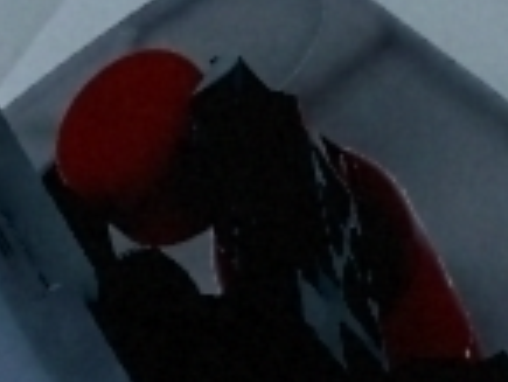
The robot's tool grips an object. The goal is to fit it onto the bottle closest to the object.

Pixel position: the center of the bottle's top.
(243, 136)
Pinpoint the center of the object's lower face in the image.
(182, 174)
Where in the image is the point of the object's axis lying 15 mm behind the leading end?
(136, 130)
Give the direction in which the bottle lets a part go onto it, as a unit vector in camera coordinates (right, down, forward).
[0.51, 0.71, 0.50]
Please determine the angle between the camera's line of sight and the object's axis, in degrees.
47
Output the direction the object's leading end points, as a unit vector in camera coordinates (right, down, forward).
[0.60, 0.61, 0.52]
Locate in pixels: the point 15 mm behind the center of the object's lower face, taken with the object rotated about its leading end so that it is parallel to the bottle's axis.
(144, 121)
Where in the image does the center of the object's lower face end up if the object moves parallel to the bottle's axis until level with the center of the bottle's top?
(192, 187)
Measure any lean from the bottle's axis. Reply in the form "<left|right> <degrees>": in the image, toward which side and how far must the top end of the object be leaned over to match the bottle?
right 7
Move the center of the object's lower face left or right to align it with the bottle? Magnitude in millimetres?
13 mm right
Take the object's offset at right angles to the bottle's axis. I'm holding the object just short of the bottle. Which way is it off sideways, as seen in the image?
Left.
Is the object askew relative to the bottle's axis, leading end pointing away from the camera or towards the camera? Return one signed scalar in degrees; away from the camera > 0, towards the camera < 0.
+2
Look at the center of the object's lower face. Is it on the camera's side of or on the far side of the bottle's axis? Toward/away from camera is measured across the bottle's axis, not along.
Camera's side
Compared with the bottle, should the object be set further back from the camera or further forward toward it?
Further back
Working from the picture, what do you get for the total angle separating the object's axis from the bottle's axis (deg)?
8
